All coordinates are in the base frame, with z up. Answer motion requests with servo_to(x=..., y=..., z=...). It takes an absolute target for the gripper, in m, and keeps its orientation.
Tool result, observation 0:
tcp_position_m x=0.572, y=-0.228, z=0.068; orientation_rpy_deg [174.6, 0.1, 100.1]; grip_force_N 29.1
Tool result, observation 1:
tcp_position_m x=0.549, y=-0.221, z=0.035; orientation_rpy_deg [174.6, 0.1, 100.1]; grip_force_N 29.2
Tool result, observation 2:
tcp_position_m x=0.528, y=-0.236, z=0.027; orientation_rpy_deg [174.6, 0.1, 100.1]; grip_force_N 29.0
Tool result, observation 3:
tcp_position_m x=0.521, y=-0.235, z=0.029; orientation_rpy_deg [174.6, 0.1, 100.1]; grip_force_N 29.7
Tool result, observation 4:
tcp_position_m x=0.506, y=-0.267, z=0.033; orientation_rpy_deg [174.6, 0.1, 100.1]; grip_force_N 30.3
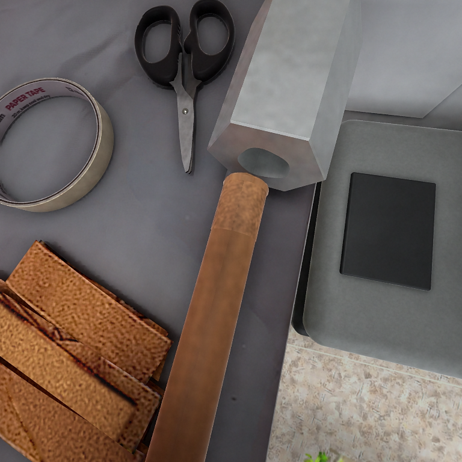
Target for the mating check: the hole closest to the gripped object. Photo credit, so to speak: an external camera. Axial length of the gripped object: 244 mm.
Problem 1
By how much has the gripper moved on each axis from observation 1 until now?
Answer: x=-0.043, y=-0.046, z=-0.002

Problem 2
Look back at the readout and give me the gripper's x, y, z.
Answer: x=0.506, y=-0.267, z=0.033
